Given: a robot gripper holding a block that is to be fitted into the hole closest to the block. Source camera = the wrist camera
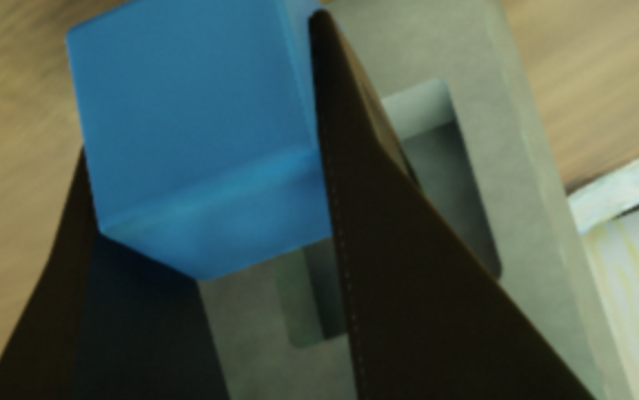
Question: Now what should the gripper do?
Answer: Move the block 3.5 mm right. Then slide it straight in.
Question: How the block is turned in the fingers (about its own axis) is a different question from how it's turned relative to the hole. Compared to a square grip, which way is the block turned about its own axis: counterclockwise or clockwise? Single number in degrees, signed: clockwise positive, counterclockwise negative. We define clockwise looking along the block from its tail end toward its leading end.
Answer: -1
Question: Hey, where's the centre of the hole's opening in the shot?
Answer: (368, 212)
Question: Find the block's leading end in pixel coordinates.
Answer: (273, 154)
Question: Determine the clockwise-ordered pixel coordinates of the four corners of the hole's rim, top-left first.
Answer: (246, 153), (443, 74), (506, 279), (291, 352)
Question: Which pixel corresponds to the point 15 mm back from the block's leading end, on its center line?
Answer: (228, 119)
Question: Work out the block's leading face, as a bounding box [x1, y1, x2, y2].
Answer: [163, 22, 396, 286]
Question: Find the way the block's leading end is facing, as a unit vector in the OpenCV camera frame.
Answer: [0.44, 0.28, 0.85]
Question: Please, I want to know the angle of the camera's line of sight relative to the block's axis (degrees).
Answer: 30
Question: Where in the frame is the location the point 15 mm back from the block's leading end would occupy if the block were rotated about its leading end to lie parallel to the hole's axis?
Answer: (227, 117)
